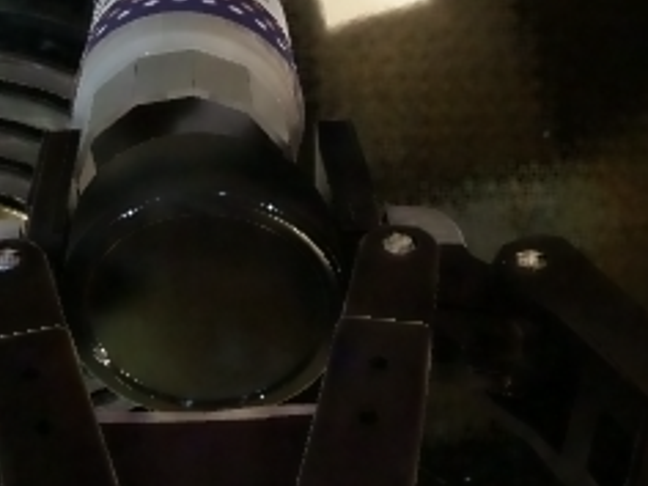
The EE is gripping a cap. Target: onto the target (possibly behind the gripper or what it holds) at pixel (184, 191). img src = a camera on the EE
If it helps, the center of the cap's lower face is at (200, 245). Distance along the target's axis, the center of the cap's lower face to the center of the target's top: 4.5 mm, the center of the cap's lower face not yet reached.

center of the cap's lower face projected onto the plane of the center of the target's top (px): (200, 231)
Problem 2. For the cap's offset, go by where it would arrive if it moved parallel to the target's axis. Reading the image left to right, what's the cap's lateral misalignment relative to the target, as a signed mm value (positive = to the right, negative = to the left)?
+3 mm
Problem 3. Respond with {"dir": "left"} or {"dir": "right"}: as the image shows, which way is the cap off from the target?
{"dir": "right"}
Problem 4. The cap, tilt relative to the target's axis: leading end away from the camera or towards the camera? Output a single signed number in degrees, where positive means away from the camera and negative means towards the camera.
1
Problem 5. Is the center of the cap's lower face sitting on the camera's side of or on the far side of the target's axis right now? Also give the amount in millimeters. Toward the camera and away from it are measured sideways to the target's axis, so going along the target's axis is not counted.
far side, 8 mm
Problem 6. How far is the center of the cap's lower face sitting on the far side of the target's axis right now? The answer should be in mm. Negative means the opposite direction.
8
